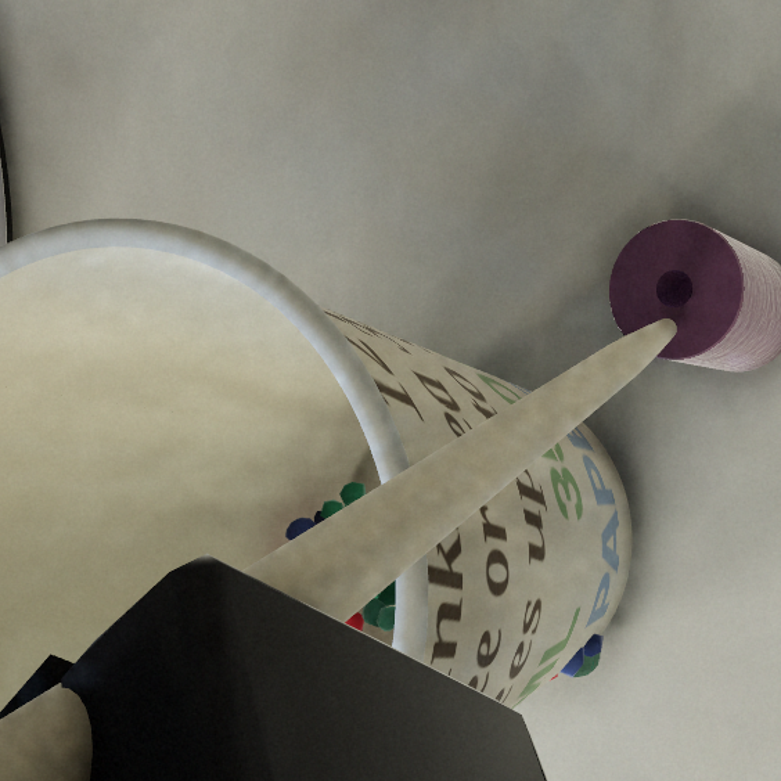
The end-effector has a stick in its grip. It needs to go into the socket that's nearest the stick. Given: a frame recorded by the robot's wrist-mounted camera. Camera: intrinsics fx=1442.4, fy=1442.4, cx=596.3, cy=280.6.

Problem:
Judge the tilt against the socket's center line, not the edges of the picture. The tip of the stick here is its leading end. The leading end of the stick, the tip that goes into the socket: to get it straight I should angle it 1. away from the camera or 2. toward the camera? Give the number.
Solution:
2
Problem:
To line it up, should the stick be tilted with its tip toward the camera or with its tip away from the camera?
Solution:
Tilt it 13° with its tip toward the camera.
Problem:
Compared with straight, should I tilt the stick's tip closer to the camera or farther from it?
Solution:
Closer to the camera.
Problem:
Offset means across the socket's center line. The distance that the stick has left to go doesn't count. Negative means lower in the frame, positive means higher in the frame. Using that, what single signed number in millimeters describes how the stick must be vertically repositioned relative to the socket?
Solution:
+6 mm
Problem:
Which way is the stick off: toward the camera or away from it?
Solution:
Toward the camera, 2 mm.
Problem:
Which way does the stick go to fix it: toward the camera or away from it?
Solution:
Away from the camera, 2 mm.
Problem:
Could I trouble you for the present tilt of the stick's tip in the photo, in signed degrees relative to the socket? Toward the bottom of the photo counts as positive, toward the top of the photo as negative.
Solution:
-6°
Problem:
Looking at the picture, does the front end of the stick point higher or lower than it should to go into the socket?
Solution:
higher
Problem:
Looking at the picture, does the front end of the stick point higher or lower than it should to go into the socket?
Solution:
higher
